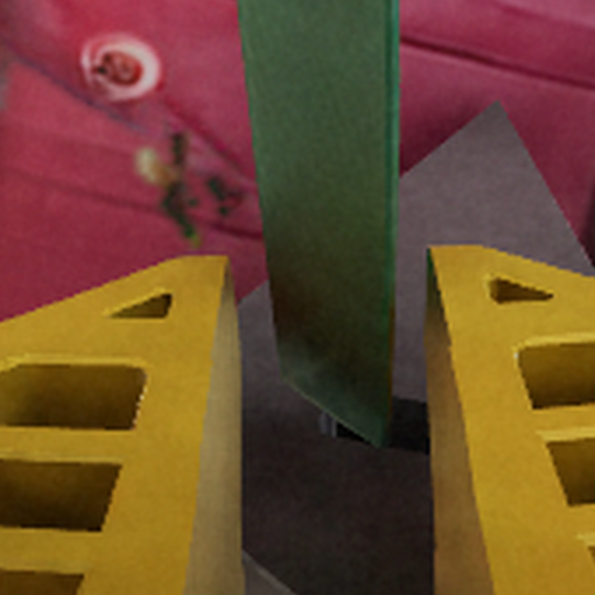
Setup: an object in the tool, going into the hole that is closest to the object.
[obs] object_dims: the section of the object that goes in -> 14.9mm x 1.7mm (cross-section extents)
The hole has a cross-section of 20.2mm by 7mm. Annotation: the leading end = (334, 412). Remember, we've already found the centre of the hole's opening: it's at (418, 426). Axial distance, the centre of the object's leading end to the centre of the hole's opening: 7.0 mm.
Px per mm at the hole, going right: 9.8
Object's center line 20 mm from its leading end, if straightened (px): (340, 263)
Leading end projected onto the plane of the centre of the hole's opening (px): (332, 455)
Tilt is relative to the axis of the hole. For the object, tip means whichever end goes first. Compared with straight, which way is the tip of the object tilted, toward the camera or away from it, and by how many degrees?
Away from the camera, 5.2°
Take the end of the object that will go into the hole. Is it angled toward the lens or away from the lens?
Away from the lens
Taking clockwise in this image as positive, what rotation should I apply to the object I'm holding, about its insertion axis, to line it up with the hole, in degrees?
-30.9°
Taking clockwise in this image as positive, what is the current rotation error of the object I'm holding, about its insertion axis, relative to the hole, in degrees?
+30.9°
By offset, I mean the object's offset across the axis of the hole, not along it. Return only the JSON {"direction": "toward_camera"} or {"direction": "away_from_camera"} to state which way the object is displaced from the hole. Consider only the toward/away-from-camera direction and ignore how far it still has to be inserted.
{"direction": "toward_camera"}
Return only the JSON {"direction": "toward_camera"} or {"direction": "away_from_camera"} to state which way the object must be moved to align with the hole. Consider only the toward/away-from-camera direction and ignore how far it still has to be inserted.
{"direction": "away_from_camera"}
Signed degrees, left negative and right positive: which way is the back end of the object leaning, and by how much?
-3.9°
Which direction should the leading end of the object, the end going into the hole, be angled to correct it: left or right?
left
